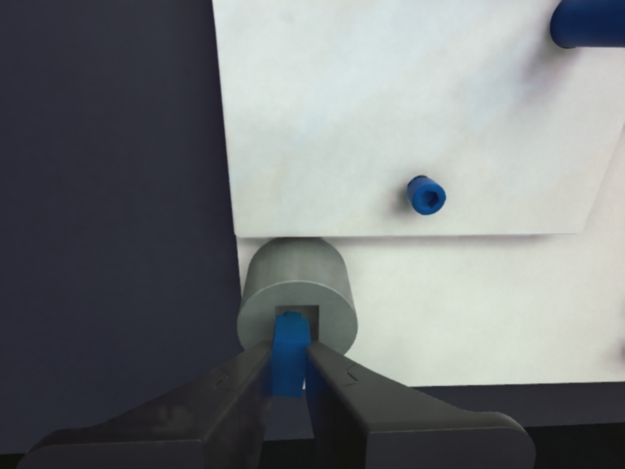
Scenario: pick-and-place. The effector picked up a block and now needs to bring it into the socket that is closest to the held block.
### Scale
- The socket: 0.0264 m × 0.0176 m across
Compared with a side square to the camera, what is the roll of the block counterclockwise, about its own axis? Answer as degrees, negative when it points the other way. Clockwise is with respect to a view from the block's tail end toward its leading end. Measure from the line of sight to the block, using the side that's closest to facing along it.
-9

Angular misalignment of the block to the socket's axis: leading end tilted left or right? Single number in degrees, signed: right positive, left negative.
-1

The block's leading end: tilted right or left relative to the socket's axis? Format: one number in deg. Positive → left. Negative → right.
+1

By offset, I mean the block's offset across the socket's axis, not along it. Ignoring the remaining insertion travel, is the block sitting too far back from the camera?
No.

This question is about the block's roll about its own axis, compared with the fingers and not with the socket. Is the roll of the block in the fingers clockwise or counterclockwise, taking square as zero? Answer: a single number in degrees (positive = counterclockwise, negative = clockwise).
-9

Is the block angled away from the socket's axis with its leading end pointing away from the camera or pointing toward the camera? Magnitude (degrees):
15 degrees away

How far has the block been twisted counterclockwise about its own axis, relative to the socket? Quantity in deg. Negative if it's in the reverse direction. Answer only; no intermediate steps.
-10

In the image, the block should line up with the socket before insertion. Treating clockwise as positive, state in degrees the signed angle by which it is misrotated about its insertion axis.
+10°
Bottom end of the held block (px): (288, 330)
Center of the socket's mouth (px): (297, 330)
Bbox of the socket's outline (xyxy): [274, 304, 319, 354]
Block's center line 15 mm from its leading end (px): (288, 350)
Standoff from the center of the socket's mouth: 2.7 mm
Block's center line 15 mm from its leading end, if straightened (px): (287, 359)
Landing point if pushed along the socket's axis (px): (288, 326)
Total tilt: 15 degrees
